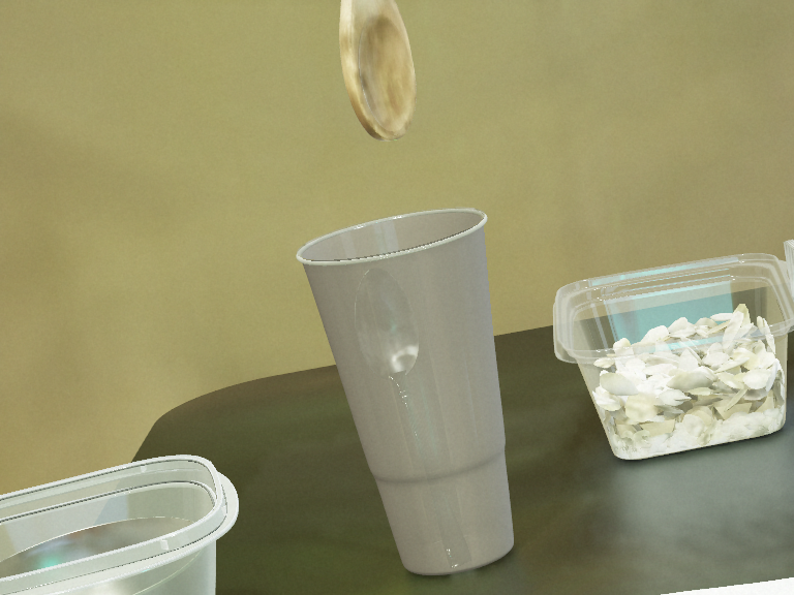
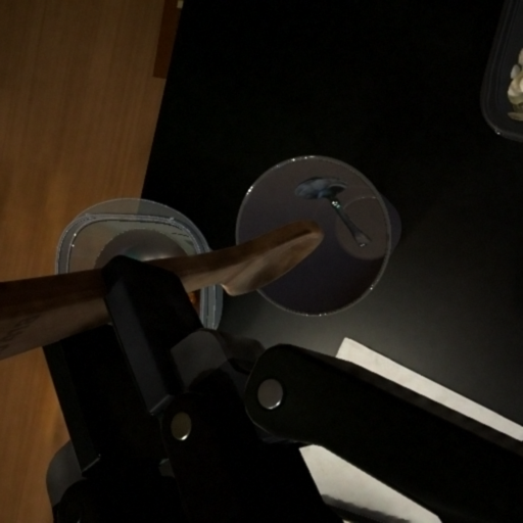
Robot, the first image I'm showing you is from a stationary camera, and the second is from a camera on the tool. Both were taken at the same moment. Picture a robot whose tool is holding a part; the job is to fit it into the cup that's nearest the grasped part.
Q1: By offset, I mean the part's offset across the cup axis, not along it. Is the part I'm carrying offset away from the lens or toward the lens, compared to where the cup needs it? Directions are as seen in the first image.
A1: It's offset toward the lens.
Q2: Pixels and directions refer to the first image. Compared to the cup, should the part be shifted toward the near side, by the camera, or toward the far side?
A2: Toward the far side, 5.3 mm.
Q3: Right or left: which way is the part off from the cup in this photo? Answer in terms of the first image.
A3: It's off to the right.
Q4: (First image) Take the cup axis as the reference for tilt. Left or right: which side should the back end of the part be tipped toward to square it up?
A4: Left
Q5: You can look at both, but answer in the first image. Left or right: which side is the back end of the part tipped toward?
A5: Right
